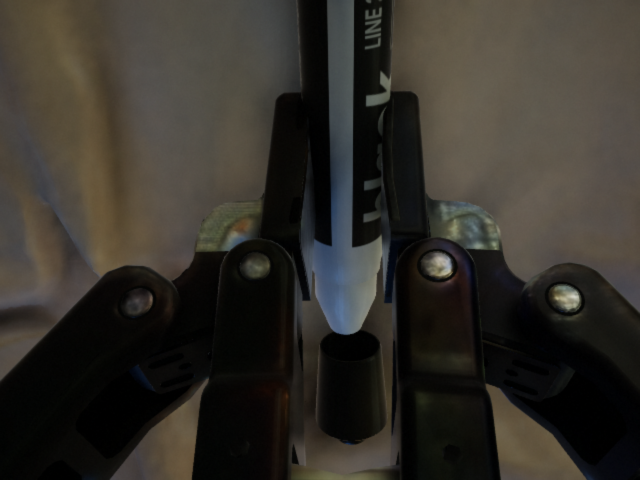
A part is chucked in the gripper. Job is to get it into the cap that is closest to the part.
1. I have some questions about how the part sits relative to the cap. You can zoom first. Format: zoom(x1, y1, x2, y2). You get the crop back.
zoom(130, 70, 480, 420)
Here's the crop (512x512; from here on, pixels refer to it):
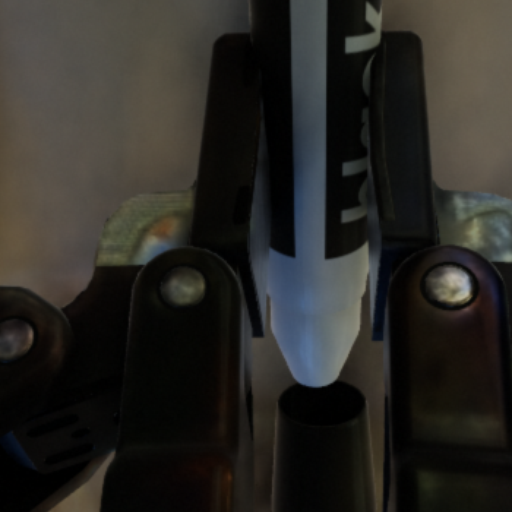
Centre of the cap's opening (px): x=322, y=402
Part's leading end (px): x=315, y=370
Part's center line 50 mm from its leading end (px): x=315, y=98
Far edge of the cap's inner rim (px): x=321, y=379
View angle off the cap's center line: 56.8°
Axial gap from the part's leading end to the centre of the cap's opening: 8.0 mm
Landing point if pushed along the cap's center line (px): x=316, y=411
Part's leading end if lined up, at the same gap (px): x=321, y=362
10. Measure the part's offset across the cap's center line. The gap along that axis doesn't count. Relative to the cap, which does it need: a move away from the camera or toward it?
away
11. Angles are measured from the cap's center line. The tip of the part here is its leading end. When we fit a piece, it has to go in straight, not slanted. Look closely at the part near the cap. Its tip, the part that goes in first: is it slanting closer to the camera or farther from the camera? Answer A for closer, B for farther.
B
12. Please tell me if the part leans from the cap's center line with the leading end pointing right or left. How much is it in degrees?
Left, 1.0°
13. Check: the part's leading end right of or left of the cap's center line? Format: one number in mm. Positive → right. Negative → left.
-1.0
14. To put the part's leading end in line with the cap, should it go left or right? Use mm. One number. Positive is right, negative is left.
1.0
